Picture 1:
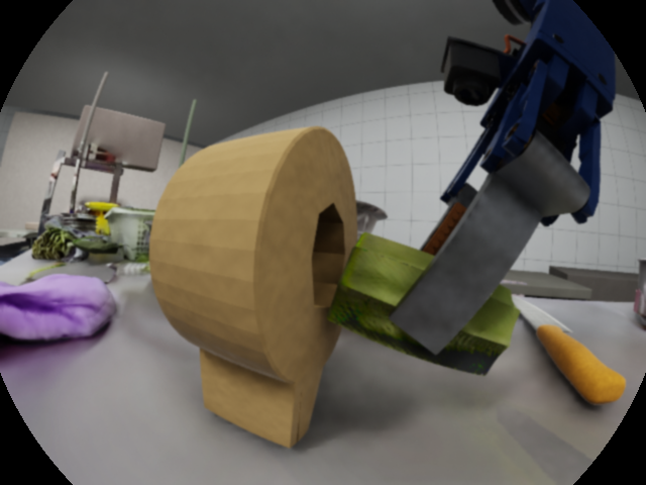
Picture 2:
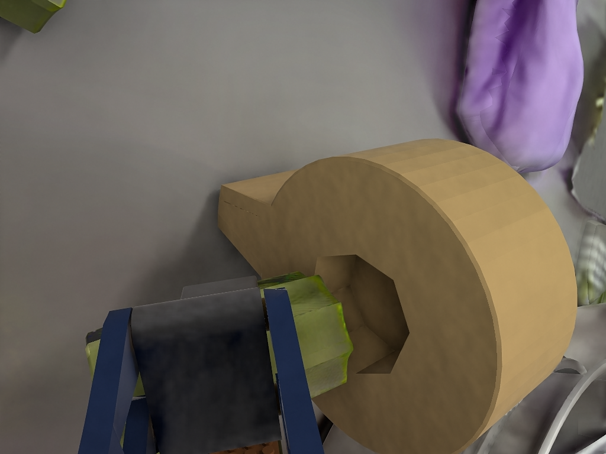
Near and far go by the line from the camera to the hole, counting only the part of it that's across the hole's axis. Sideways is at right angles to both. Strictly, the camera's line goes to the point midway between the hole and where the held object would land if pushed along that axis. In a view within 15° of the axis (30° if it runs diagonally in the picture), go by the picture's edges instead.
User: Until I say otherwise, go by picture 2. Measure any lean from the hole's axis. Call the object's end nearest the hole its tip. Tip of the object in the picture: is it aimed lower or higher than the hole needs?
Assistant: lower
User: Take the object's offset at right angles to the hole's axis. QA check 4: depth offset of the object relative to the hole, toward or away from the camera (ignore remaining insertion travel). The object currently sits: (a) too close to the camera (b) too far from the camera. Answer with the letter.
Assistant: b
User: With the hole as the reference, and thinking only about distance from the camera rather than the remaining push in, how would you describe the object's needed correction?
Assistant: Closer to the camera
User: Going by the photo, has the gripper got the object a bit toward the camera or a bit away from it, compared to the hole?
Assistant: A bit away from the camera, 8.7 mm.
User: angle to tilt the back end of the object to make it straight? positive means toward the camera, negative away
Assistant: +16°
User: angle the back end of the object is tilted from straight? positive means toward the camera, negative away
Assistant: -16°
